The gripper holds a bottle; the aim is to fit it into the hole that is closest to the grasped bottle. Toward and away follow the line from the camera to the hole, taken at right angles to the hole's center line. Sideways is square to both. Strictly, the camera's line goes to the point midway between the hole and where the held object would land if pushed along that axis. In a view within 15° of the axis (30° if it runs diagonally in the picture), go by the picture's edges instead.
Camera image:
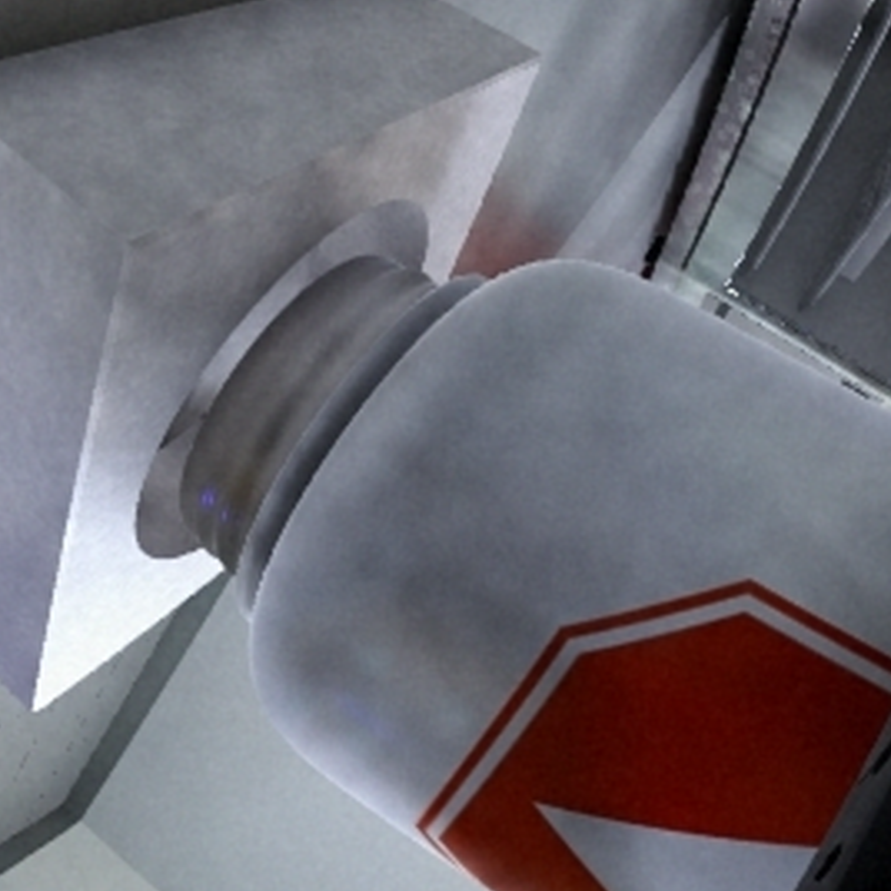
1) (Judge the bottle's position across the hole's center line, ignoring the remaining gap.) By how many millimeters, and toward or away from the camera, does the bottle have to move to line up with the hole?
7.2 mm away from the camera.
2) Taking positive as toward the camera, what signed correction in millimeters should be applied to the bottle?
-7.2 mm
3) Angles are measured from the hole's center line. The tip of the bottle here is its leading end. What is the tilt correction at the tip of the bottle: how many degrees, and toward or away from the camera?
4° toward the camera
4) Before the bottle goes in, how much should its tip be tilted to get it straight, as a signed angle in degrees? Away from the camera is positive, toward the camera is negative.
-4°
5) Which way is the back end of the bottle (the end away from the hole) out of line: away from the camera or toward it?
Toward it
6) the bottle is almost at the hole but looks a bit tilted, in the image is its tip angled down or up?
its tip is angled down.
